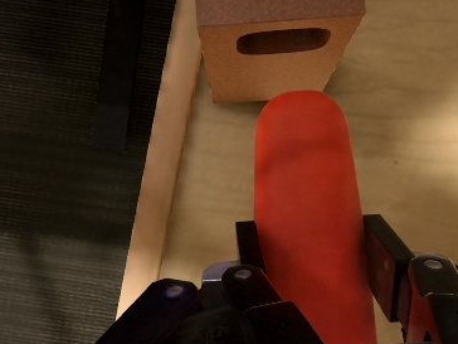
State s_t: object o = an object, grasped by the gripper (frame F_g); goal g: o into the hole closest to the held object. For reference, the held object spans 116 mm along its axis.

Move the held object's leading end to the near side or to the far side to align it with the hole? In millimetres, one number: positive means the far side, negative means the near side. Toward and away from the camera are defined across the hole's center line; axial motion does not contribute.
2.2
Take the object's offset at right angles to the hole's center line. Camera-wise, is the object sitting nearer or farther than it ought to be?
nearer
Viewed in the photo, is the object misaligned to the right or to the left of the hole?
Right
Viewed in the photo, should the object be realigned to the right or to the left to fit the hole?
Left
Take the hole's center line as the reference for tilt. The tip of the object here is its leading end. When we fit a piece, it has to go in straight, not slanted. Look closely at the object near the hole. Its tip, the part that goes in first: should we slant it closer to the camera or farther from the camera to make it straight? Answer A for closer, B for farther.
A
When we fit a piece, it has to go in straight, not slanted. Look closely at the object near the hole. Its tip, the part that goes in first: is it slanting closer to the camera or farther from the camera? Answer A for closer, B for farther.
B
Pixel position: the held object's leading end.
[297, 94]
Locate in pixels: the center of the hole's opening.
[282, 42]
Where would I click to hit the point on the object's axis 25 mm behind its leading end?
[302, 160]
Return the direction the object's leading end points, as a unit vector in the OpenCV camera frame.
[-0.06, -1.00, 0.08]
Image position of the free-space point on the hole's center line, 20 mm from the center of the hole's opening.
[286, 94]
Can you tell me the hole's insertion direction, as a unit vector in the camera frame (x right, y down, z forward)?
[-0.06, -1.00, 0.03]
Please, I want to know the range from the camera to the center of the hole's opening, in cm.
19.1 cm
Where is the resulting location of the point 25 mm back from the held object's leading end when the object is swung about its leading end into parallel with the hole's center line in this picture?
[302, 160]
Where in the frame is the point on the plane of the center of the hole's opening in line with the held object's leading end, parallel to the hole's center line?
[293, 38]
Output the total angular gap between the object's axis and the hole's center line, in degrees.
3
